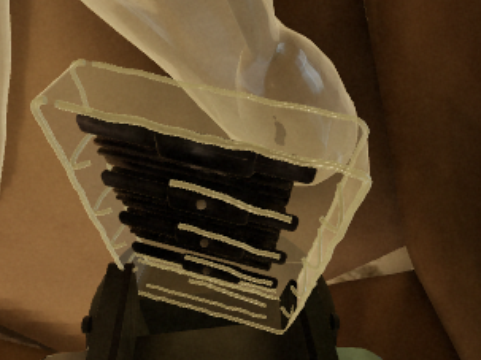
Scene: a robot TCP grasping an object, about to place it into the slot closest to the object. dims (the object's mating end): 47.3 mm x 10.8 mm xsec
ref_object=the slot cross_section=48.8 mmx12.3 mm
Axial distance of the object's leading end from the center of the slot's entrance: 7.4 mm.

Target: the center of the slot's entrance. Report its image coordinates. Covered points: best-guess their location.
(212, 309)
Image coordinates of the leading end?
(212, 298)
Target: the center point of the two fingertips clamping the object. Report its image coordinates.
(210, 276)
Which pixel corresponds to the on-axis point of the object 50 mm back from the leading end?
(207, 211)
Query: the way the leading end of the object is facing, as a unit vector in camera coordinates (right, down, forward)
[-0.03, 0.51, 0.86]
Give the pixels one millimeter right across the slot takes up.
3.2
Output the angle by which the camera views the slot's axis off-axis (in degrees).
27°
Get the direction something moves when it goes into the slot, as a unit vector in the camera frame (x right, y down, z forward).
[0.00, 0.64, 0.77]
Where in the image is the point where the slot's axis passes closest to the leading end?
(211, 298)
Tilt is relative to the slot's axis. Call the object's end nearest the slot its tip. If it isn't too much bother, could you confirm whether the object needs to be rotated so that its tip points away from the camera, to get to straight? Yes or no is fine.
No
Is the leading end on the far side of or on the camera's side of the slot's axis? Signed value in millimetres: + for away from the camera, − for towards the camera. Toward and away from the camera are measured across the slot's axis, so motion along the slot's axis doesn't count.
-0.1
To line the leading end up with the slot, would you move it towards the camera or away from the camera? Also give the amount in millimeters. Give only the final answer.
Away, 0.1 mm
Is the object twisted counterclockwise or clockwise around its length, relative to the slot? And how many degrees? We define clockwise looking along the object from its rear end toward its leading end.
Clockwise, 22°
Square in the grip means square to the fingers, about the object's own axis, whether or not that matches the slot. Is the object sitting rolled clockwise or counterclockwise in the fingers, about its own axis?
Clockwise
